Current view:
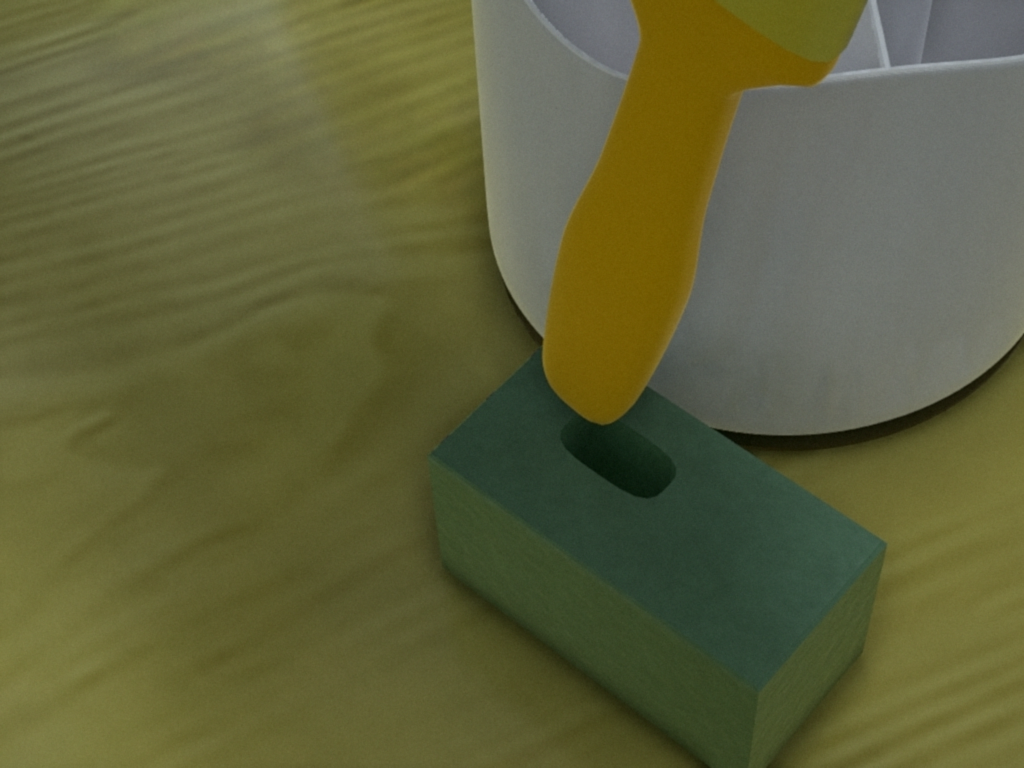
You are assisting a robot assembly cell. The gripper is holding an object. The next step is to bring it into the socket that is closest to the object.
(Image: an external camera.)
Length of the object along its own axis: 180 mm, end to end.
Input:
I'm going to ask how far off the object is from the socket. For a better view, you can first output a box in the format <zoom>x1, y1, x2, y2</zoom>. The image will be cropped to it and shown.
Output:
<zoom>260, 90, 780, 610</zoom>
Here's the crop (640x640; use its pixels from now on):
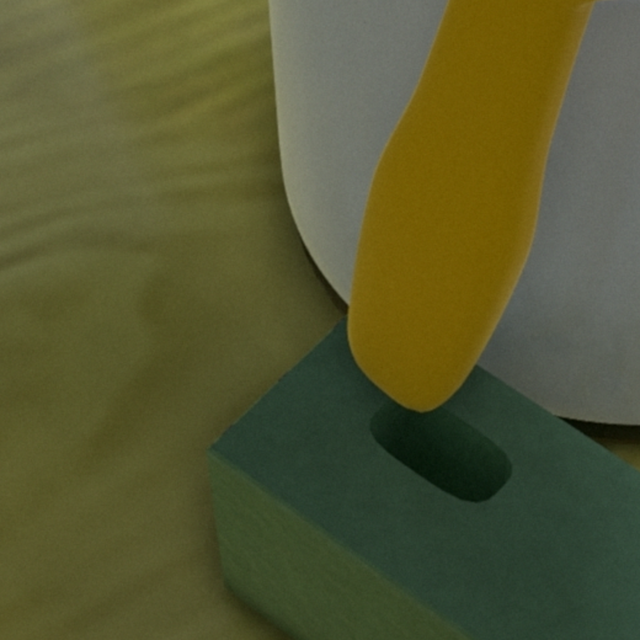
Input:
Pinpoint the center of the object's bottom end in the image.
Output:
[395, 383]
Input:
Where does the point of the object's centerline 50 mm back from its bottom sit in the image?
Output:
[456, 197]
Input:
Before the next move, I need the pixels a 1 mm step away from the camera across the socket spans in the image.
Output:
5.8
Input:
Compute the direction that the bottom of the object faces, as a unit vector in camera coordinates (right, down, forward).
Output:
[-0.12, 0.47, 0.87]
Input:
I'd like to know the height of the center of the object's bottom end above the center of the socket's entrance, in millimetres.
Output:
7 mm
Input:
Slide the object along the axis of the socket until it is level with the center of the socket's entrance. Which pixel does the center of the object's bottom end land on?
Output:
[395, 412]
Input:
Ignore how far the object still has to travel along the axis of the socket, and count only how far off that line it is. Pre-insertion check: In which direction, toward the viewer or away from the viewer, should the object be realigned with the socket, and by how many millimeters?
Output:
Toward the viewer, 6 mm
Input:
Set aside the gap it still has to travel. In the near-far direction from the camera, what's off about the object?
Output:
It's too far from the camera.
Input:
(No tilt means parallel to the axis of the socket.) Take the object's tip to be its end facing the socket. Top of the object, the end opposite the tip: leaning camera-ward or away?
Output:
Camera-ward
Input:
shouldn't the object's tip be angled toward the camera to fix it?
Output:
yes
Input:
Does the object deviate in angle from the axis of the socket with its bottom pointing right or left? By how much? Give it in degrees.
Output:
Left, 9°
